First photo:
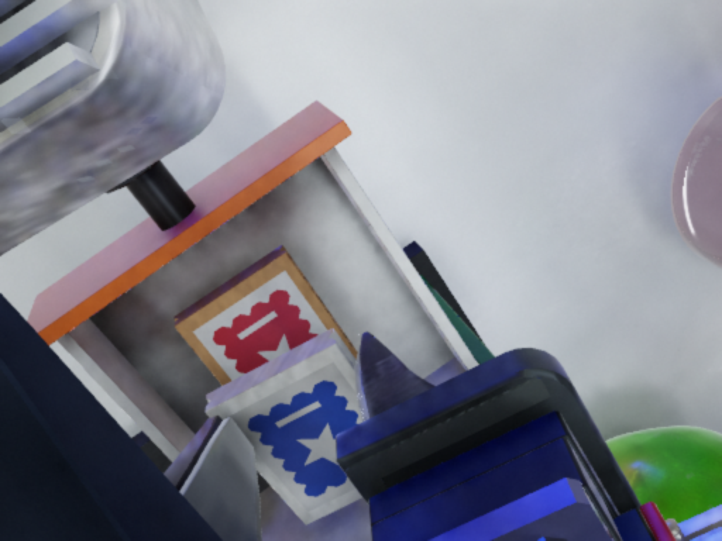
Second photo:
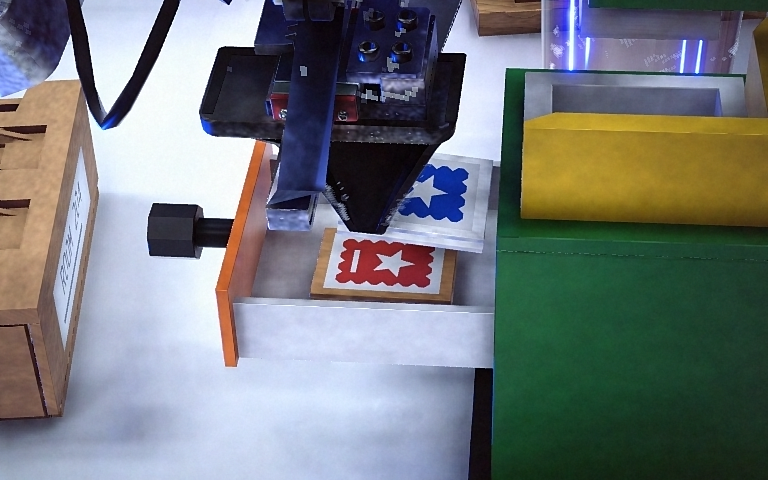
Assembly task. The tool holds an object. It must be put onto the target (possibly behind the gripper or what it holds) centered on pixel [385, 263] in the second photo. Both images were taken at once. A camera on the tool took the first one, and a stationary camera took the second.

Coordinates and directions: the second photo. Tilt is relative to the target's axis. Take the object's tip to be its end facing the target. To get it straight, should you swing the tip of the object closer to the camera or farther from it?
closer
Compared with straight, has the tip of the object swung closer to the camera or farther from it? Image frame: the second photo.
farther
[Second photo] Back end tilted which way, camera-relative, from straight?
Toward the camera.
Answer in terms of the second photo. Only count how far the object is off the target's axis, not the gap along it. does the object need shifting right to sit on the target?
no
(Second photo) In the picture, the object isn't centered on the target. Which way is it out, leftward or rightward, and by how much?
Rightward, 9.3 mm
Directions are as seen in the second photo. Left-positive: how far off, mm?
-9.3 mm
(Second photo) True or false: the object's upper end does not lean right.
false
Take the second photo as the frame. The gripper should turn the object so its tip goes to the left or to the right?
So the tip goes to the right.
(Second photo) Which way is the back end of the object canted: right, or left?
It's canted right.
